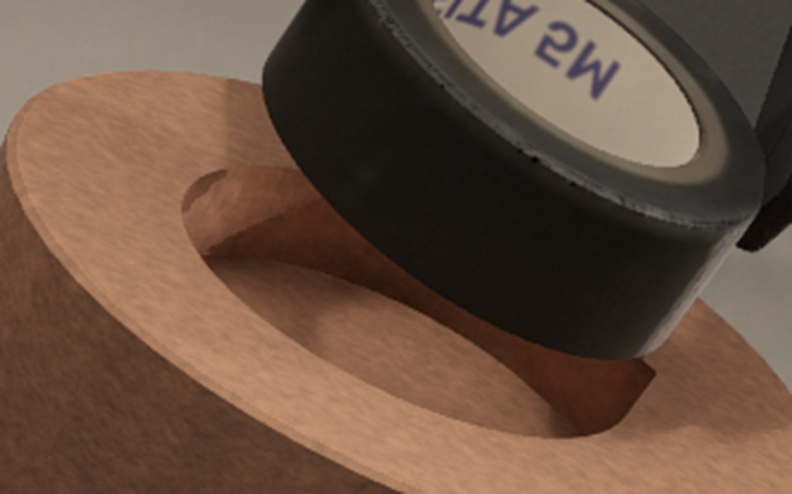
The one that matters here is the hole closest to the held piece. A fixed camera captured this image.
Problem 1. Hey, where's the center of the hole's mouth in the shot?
(425, 302)
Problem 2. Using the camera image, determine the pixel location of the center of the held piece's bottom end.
(485, 199)
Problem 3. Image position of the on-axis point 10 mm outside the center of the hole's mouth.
(466, 218)
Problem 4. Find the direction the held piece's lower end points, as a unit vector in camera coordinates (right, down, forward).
[-0.53, 0.74, 0.42]
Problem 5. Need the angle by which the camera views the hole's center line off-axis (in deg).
69 degrees
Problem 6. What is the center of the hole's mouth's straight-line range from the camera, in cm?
61.0 cm
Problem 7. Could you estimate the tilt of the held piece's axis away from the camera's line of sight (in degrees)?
67 degrees
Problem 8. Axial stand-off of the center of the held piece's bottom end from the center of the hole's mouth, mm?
11.7 mm
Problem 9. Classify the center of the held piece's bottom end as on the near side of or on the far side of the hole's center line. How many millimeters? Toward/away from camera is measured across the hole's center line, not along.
far side, 2.8 mm
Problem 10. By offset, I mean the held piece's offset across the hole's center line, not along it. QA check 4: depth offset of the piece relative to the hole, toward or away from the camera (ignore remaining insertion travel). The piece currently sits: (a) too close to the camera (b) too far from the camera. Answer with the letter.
b
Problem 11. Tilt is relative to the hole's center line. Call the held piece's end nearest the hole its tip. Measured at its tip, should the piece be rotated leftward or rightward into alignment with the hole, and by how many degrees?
Rightward, 9°
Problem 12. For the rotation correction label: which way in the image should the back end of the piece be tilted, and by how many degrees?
Left, 9°
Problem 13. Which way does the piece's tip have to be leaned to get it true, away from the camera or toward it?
Toward
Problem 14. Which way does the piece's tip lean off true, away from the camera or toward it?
Away
